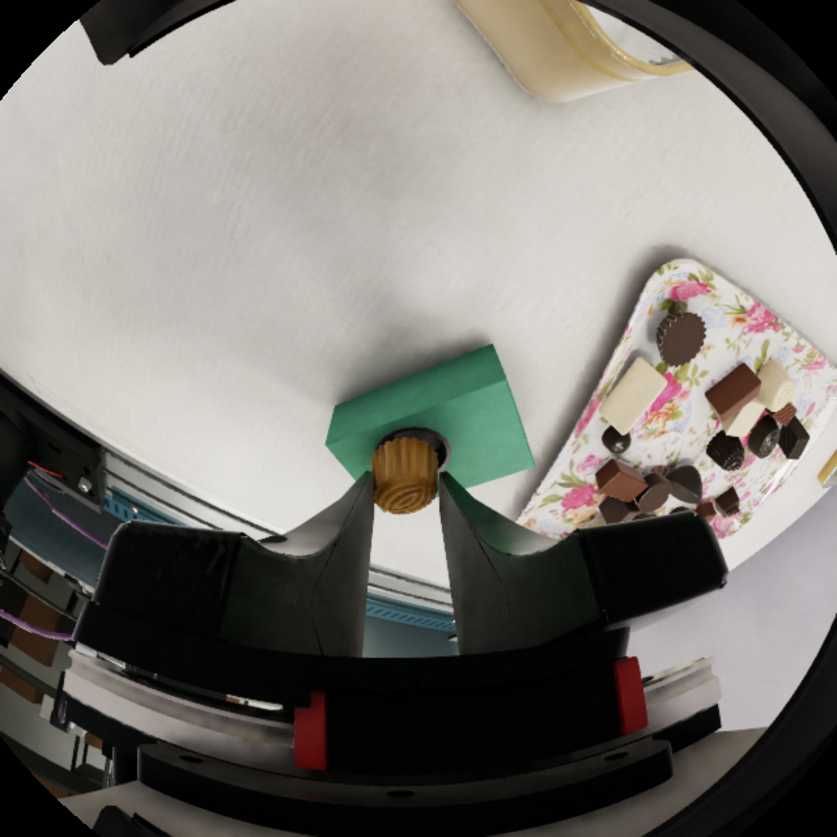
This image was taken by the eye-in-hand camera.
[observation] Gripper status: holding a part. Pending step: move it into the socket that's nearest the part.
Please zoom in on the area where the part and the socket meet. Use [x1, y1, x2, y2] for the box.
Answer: [310, 390, 460, 540]
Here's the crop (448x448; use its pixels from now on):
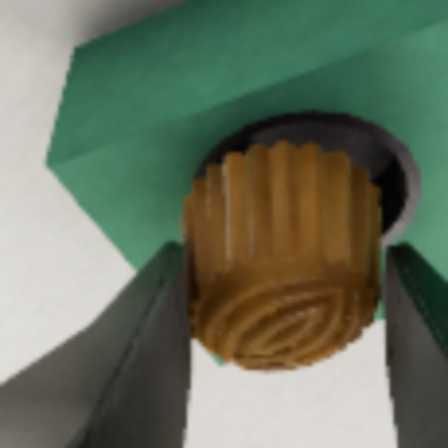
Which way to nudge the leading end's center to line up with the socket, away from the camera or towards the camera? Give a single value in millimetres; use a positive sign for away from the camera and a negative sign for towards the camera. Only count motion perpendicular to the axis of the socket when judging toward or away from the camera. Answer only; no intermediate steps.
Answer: 0.1
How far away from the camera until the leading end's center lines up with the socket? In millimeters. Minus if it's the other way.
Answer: 0.1
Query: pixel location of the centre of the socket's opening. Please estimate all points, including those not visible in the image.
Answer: (305,198)
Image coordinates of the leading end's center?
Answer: (280,212)
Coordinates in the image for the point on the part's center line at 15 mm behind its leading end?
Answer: (281,292)
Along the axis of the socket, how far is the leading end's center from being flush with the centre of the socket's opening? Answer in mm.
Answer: 2.9 mm
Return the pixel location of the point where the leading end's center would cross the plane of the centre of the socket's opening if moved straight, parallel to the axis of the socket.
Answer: (280,198)
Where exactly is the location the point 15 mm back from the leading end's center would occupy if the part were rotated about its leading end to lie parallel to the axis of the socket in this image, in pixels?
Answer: (279,291)
